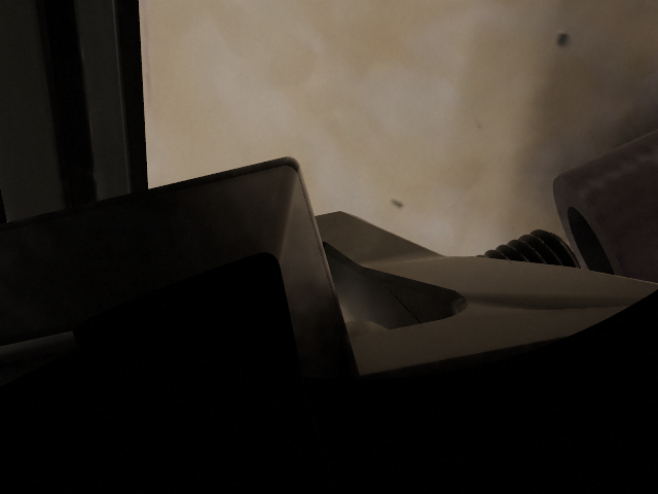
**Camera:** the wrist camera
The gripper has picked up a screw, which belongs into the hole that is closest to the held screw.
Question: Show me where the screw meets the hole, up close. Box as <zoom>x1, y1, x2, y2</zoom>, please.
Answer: <zoom>468, 130, 658, 320</zoom>
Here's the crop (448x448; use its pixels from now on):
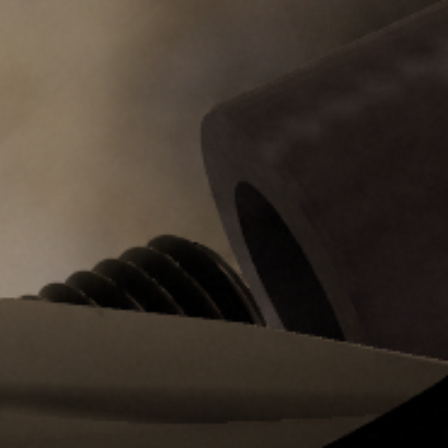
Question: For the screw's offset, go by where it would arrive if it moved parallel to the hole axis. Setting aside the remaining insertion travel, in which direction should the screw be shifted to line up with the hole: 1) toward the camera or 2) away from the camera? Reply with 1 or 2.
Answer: 2
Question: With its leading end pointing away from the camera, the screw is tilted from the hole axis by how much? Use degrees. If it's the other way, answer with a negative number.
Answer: 15
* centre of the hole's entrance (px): [294, 293]
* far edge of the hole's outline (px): [271, 303]
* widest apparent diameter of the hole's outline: 252 px
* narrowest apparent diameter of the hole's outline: 53 px
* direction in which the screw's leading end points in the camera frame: [0.91, -0.38, 0.15]
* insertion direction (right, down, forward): [0.90, -0.42, -0.10]
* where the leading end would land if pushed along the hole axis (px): [325, 276]
